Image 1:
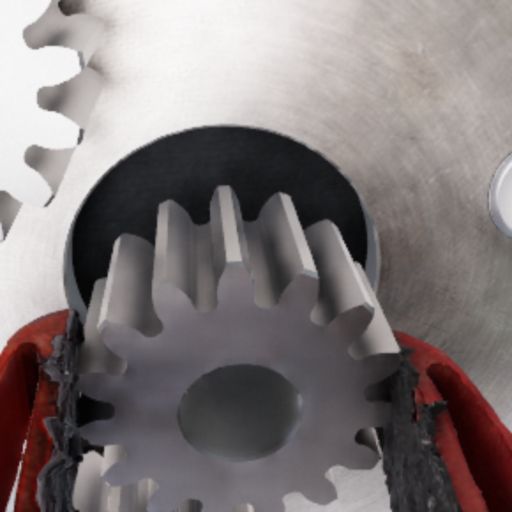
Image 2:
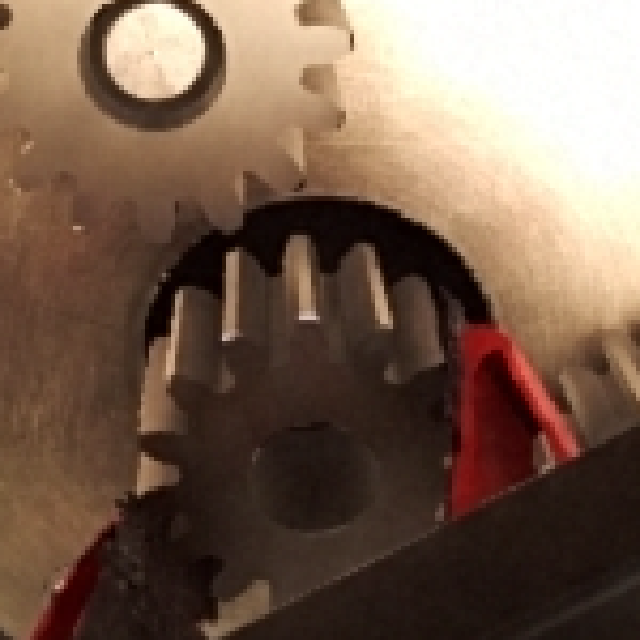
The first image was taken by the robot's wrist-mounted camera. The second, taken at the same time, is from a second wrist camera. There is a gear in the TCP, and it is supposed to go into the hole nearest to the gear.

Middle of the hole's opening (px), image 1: [222, 279]
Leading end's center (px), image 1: [230, 314]
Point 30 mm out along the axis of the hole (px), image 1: [234, 392]
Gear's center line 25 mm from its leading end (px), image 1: [240, 413]
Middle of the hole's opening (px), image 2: [319, 370]
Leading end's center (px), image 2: [305, 380]
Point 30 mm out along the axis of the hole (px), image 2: [328, 482]
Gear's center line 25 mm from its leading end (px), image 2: [313, 479]
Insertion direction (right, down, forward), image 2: [0.06, -0.51, 0.86]
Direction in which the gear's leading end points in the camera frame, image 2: [0.04, -0.52, 0.85]
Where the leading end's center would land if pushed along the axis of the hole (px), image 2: [304, 359]
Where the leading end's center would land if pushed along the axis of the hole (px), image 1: [227, 293]
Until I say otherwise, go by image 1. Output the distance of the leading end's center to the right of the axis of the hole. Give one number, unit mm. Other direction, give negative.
1
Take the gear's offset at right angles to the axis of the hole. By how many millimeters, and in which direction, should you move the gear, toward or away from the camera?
3 mm toward the camera
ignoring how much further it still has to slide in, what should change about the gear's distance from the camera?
make it closer
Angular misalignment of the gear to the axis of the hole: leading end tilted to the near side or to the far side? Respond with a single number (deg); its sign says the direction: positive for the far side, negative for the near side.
1
